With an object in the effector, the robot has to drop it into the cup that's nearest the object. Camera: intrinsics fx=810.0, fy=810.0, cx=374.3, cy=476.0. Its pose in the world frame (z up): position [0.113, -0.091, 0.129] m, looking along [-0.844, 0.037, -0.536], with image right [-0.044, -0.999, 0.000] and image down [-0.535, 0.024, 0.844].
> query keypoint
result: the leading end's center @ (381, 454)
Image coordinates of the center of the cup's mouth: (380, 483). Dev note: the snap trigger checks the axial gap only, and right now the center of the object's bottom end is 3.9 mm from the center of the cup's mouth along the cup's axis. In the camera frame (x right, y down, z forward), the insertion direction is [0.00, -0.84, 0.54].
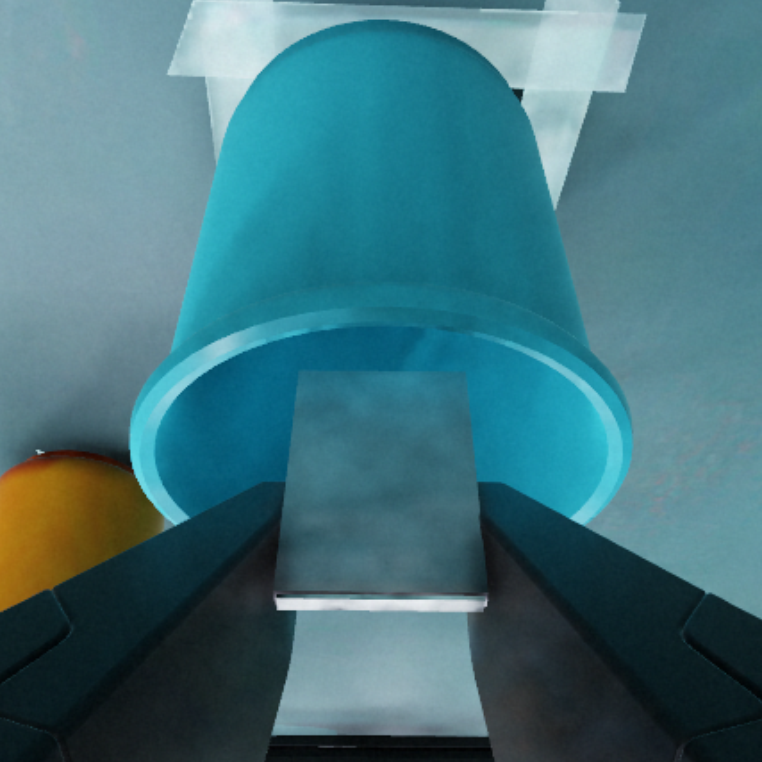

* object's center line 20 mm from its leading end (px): (380, 588)
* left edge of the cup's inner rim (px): (155, 485)
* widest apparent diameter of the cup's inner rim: 461 px
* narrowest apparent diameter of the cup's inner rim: 249 px
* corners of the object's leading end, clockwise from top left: (299, 368), (465, 369), (449, 525), (312, 524)
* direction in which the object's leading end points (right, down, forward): [0.01, -0.73, 0.68]
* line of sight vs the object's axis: 45 deg
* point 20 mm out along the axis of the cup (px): (381, 618)
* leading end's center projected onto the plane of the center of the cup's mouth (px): (381, 429)
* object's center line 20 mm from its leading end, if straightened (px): (382, 605)
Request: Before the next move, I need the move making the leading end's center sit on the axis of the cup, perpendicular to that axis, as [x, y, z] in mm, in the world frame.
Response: [-13.1, 0.6, 0.0]
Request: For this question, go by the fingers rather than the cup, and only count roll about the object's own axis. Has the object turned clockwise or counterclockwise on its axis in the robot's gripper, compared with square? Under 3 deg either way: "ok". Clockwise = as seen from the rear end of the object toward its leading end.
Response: ok
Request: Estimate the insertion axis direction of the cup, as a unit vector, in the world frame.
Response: [0.00, 0.00, -1.00]
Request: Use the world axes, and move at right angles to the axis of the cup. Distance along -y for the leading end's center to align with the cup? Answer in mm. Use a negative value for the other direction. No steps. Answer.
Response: -0.6
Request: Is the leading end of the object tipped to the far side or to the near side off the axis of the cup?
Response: far side
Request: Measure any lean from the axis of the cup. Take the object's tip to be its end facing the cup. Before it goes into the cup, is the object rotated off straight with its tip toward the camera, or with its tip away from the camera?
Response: It's rotated with its tip away from the camera.
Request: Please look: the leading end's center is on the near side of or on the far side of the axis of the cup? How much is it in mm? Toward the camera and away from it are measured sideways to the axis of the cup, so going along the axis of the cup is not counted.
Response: near side, 13.1 mm
